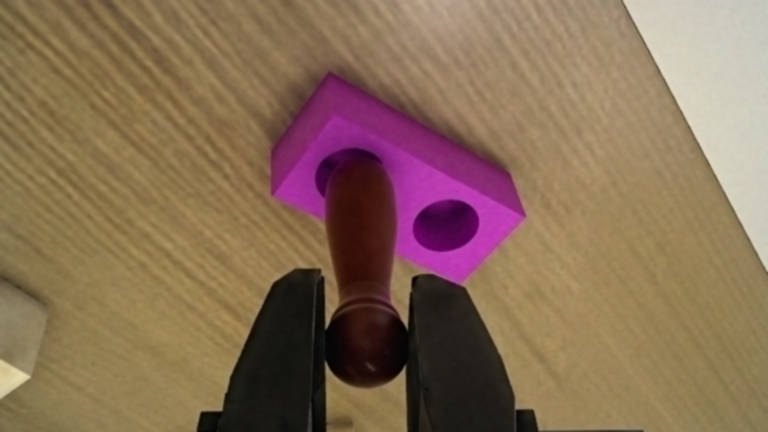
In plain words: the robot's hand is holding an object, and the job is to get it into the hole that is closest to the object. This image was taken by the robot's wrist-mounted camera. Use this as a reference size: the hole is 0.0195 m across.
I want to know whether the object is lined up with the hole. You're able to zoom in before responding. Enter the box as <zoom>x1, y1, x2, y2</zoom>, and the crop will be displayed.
<zoom>220, 90, 490, 360</zoom>
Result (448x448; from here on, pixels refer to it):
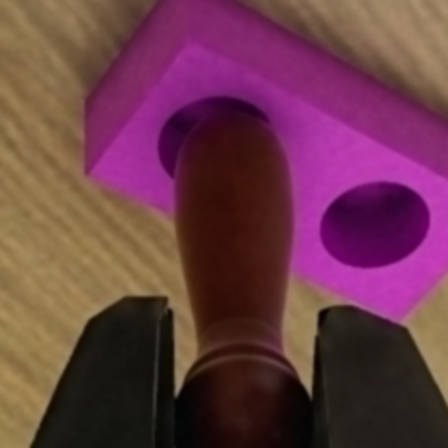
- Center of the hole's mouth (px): (217, 146)
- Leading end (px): (232, 153)
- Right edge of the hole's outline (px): (276, 137)
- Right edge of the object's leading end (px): (283, 147)
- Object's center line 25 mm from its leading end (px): (235, 244)
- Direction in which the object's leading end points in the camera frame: [-0.05, -0.57, 0.82]
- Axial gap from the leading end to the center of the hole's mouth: 2.0 mm
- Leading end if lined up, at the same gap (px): (218, 153)
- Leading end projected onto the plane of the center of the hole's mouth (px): (231, 145)
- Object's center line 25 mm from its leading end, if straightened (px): (246, 251)
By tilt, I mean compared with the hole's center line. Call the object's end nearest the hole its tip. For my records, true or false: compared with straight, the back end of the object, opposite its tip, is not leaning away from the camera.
True
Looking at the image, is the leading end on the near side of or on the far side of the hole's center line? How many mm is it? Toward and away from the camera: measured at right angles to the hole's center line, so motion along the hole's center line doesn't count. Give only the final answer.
0.3 mm to the far side
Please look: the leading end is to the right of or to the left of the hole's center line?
Right
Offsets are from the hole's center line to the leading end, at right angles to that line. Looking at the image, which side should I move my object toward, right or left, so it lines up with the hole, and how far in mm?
Left, 2.2 mm
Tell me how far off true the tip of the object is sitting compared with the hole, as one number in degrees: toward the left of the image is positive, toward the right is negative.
-3°
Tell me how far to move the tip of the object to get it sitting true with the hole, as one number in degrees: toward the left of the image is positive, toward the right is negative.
3°
